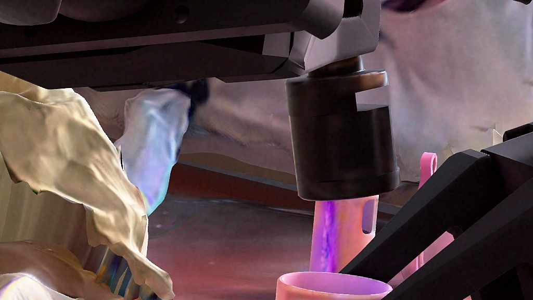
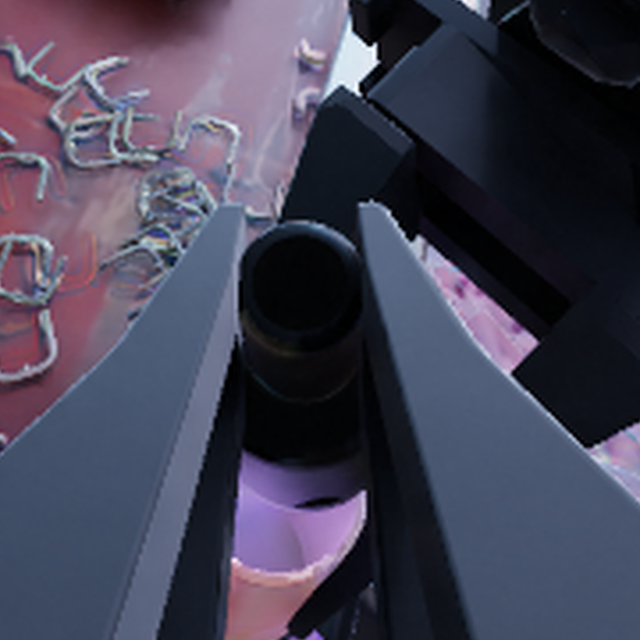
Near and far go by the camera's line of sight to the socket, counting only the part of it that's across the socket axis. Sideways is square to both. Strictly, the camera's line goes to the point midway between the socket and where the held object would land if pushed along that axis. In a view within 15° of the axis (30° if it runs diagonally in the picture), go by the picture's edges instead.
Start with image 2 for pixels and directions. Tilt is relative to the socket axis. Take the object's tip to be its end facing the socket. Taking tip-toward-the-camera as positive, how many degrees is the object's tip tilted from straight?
-10 degrees
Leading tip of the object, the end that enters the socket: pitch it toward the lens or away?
Toward the lens
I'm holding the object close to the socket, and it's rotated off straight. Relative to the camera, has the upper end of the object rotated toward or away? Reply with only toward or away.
toward
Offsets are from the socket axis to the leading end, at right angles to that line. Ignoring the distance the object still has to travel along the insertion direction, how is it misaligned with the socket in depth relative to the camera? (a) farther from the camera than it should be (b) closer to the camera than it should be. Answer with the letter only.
a
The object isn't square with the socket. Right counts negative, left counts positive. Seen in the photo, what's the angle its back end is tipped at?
6°
